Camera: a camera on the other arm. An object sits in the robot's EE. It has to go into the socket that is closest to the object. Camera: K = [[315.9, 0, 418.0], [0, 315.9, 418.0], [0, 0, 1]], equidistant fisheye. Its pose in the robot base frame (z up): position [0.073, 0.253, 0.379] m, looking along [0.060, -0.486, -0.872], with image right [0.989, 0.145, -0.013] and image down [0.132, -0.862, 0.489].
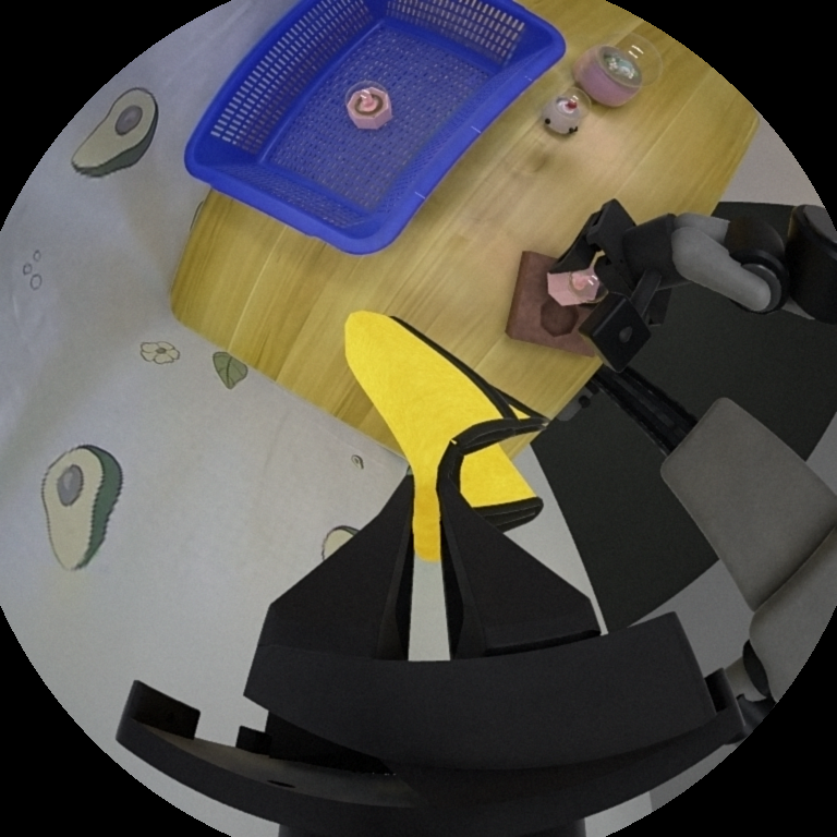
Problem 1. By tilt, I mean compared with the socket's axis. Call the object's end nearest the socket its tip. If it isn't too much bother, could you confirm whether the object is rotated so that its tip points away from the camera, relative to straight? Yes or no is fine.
No
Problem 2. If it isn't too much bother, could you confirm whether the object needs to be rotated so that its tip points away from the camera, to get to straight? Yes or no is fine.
Yes
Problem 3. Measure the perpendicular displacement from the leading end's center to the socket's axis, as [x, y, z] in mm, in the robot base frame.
[10.8, -38.0, 0.0]
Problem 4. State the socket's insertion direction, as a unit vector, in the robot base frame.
[0.00, 0.00, -1.00]
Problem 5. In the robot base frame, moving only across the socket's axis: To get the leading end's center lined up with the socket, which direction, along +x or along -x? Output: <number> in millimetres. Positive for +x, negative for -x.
10.8
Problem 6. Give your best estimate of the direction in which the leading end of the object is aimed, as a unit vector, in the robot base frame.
[-0.12, -0.21, -0.97]
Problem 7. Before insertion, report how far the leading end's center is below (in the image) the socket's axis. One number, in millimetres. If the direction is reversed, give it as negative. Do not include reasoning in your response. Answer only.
-36.9
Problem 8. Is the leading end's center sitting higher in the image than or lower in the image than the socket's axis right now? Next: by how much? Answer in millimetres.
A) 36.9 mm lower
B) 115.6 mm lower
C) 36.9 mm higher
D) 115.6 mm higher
C
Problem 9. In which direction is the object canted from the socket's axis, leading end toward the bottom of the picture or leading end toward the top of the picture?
Down
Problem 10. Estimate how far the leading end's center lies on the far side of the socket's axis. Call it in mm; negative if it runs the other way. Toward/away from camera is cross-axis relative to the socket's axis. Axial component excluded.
-14.2
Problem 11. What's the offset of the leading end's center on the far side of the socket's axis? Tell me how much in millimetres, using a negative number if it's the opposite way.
-14.2
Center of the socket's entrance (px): (559, 315)
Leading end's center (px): (564, 284)
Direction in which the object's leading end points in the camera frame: [-0.14, -0.31, 0.94]
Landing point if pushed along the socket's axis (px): (559, 282)
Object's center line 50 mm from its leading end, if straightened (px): (585, 290)
